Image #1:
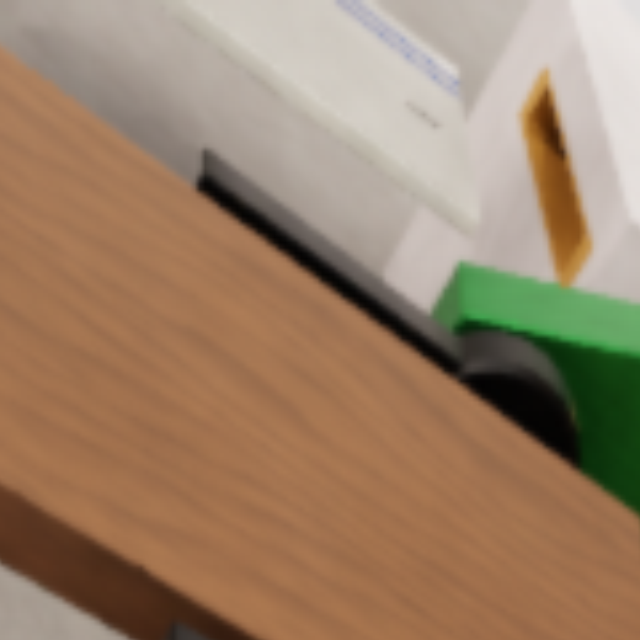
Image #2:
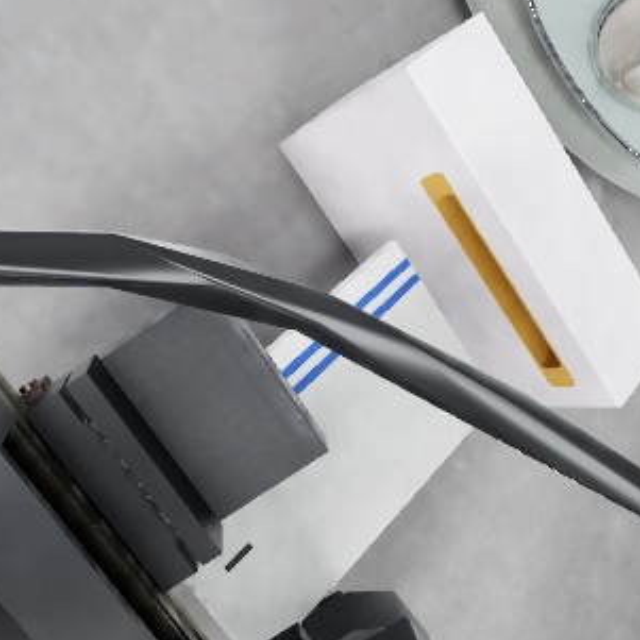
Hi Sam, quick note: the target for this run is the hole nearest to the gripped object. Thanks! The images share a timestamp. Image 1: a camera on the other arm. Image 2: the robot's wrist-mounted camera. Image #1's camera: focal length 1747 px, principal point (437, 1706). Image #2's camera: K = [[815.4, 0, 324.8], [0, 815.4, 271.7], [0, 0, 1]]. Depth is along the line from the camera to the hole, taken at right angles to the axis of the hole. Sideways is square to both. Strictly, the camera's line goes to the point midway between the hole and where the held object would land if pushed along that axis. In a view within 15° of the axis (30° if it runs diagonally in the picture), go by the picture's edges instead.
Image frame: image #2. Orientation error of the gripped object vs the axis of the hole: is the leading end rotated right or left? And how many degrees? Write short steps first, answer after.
Leading end at (444, 321)
50 mm back along its center line: (324, 443)
If it were straight, that would be at (325, 442)
The difference has a component of 1.0 px left
At about 4.06 px/mm, that's 1.0 / 4.06 = 0.2 mm
Its back end leans asin(0.2 / 50) = 0° that way
Answer: 0°
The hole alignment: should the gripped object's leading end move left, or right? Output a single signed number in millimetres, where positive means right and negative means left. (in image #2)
3.5
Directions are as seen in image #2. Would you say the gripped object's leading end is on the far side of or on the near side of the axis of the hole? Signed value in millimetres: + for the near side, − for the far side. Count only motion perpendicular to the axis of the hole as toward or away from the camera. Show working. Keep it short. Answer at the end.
Image #2: leading end at (444, 321), hole at (498, 284)
Image #1: leading end at (465, 153), hole at (553, 177)
Let g be the gap along the axis, d the offset away from image #2's camera, and s the offset to the right in image #2
s ≈ -3.5 mm
In image #2 it looks 17.8 mm out along the axis: 0.8 g + 0.6 d + 0.01 s = 17.8
In image #1 it looks 6.3 mm across the axis (down is positive): 0.99 d - 0.13 s = 6.3
Solving: g = 17.9 mm, d = 5.9 mm
Answer: -5.9
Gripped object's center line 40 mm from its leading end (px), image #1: (296, 22)
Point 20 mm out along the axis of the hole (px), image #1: (476, 113)
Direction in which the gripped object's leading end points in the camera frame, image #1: [0.83, 0.16, 0.54]
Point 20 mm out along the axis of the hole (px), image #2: (457, 327)
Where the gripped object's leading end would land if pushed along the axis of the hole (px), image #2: (481, 284)
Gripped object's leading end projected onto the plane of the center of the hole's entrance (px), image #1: (533, 208)
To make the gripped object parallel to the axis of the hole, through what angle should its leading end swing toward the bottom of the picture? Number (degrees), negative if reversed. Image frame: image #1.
1
